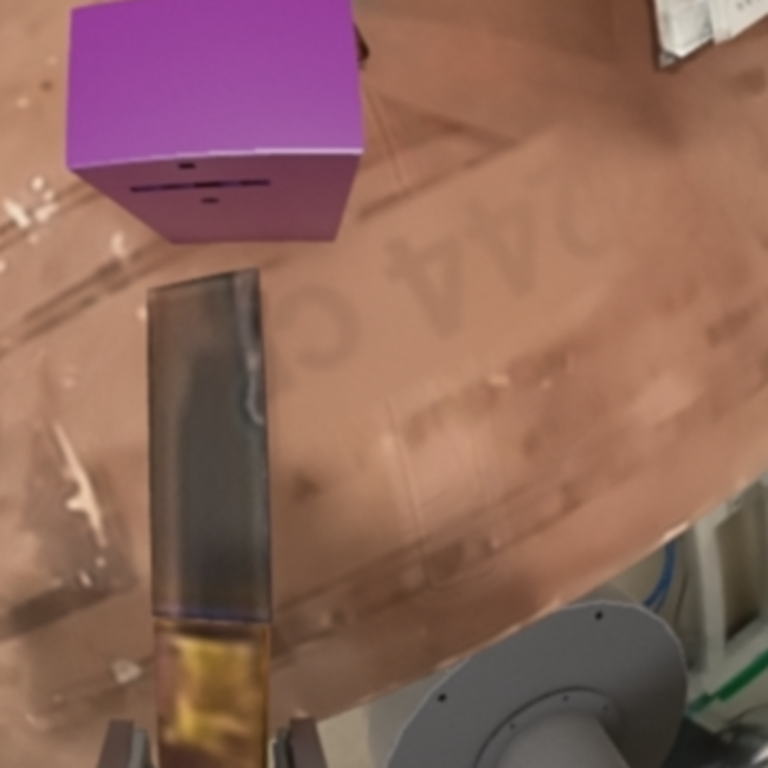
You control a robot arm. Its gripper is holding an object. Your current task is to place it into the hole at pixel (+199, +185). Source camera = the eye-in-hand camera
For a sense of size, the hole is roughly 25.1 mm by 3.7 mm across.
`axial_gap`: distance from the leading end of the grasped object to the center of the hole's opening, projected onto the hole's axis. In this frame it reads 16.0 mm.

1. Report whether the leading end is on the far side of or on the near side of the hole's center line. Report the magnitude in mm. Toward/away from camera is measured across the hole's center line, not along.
Far side, 8.5 mm
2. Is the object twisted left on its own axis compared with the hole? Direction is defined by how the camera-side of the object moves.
Yes
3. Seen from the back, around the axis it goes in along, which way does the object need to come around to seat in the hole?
Clockwise
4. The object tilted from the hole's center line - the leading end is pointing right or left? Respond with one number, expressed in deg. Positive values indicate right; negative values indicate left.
-1
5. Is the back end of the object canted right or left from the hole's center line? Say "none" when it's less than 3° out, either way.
none
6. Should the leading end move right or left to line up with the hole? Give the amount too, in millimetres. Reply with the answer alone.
0.0 mm
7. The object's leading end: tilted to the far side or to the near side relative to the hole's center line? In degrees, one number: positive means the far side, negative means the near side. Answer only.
16
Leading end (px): (201, 278)
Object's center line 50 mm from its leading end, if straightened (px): (203, 535)
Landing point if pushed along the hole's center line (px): (200, 196)
